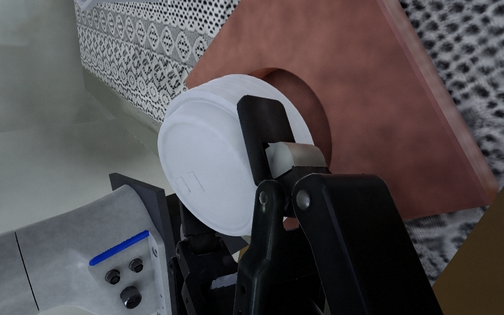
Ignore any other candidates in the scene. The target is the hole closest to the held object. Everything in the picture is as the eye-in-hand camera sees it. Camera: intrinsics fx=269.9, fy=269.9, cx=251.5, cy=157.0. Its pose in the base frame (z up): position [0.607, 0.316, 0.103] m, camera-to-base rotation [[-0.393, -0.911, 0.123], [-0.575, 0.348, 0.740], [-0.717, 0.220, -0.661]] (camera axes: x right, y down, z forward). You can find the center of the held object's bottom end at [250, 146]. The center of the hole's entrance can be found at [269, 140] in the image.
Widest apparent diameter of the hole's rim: 141 px
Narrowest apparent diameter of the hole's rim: 104 px
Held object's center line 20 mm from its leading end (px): [228, 162]
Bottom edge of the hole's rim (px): [286, 207]
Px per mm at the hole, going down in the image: 1.6
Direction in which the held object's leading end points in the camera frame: [0.58, -0.46, 0.67]
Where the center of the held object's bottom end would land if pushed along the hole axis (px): [269, 141]
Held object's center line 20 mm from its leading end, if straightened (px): [223, 153]
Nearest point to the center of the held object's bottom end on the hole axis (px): [250, 145]
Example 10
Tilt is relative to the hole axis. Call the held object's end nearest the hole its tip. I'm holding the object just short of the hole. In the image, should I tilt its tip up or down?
Down
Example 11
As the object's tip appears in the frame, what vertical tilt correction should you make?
Tip tilted down
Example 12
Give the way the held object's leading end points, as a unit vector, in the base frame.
[0.28, 0.00, -0.96]
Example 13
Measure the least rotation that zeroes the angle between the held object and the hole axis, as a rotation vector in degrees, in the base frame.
[0, 16, 0]
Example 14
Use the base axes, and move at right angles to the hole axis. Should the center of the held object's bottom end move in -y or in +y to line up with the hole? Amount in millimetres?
0 mm
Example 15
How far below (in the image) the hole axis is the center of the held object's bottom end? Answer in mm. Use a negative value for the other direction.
1
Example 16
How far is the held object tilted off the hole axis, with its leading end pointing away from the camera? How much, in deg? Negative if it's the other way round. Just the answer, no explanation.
3
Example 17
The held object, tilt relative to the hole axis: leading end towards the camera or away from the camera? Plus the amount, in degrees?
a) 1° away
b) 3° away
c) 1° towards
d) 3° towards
b
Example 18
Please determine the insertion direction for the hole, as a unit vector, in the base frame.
[0.00, 0.00, -1.00]
